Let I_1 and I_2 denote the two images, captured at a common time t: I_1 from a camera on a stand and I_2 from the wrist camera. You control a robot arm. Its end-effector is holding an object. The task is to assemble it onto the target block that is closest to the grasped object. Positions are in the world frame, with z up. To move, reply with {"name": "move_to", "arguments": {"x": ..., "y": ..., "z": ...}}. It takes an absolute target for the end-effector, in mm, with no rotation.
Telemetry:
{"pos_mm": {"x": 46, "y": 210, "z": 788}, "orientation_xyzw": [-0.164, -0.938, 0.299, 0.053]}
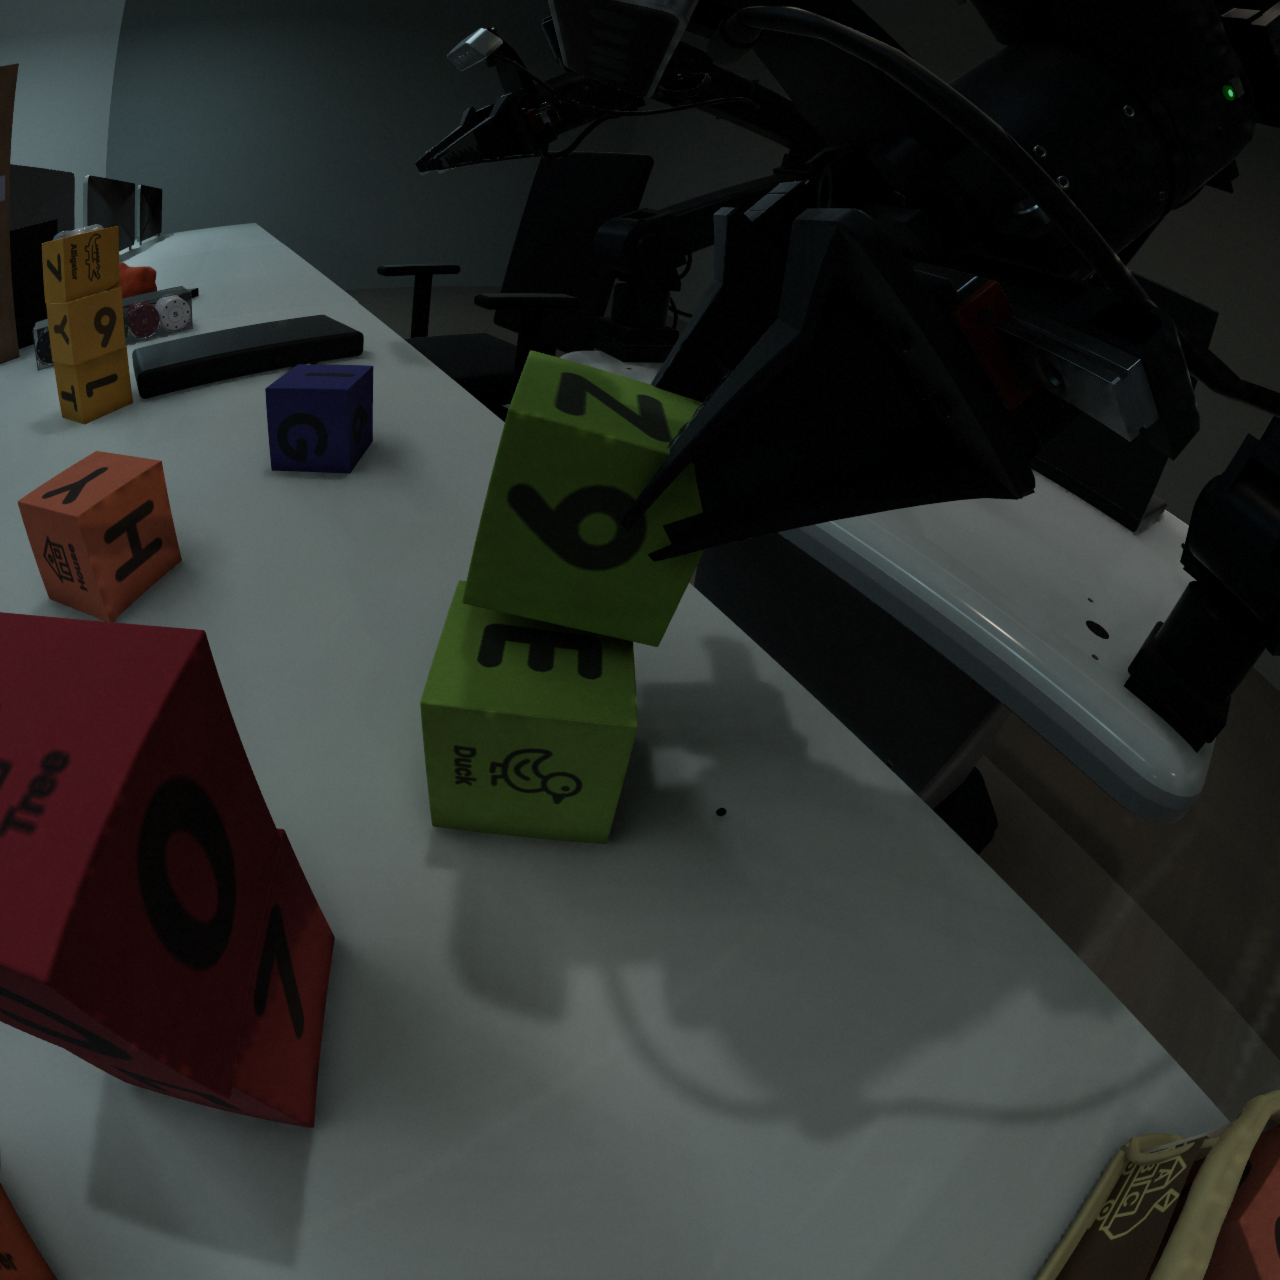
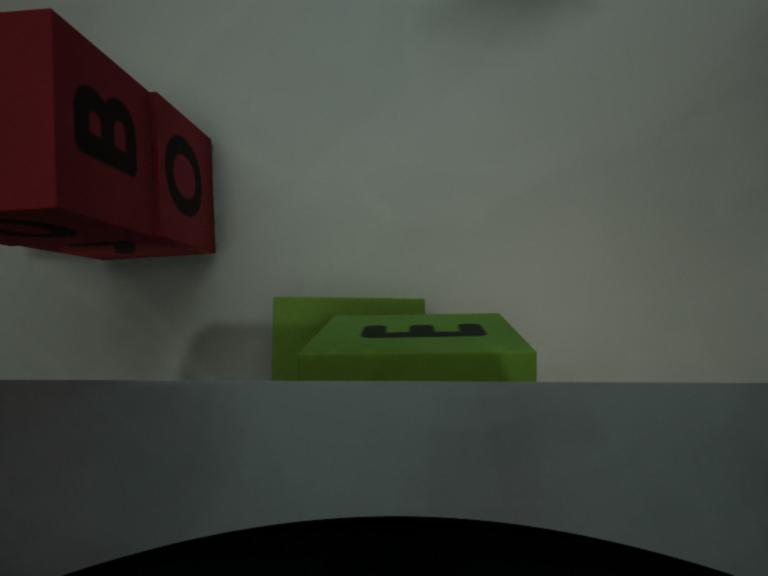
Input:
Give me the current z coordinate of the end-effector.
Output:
788
